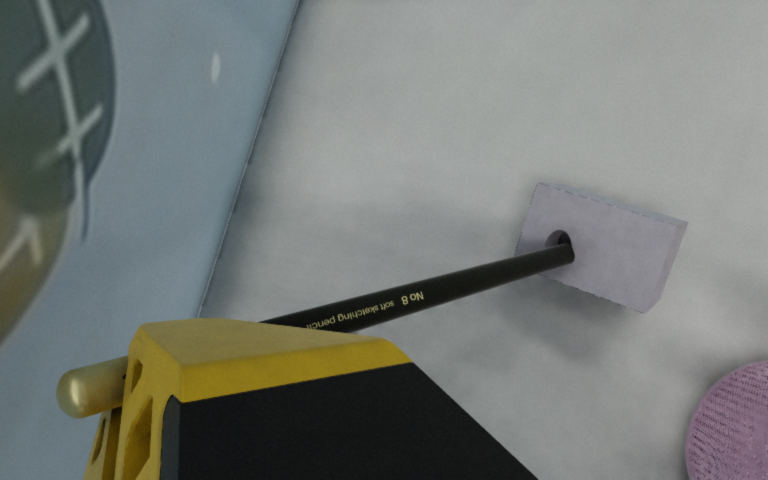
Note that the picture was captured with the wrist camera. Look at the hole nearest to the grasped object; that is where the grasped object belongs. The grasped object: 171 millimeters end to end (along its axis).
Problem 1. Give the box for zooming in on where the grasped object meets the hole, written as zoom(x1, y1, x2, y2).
zoom(510, 220, 610, 320)
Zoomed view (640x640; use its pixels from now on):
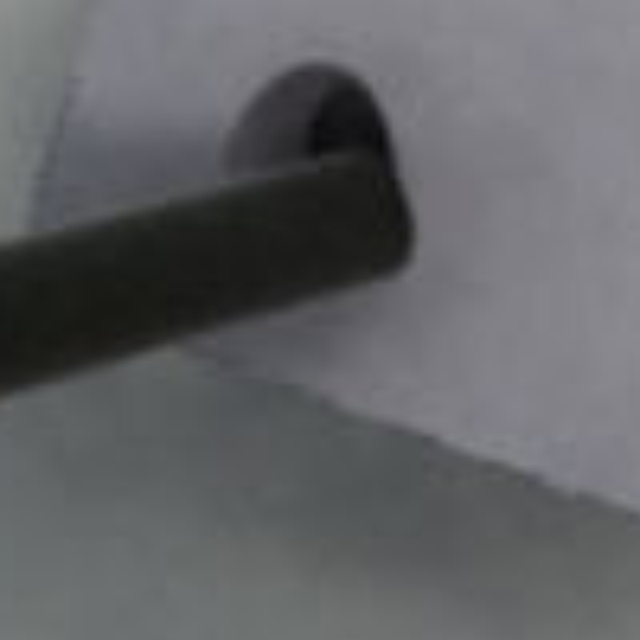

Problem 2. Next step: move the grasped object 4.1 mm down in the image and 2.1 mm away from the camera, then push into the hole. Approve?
No. That move goes the wrong way. Swing the grasped object's tail end 10° toward the camera, pivoting on its leading end. Shift the grasped object 4.1 mm up in the image and 2.1 mm away from the camera. Then push it straight in.
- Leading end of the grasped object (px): [352, 219]
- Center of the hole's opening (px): [311, 152]
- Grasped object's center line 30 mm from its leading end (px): [86, 295]
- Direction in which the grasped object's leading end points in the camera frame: [0.64, -0.11, 0.76]
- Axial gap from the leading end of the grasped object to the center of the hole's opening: 3.3 mm
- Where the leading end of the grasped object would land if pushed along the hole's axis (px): [368, 215]
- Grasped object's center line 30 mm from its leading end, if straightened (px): [187, 265]
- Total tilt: 10°
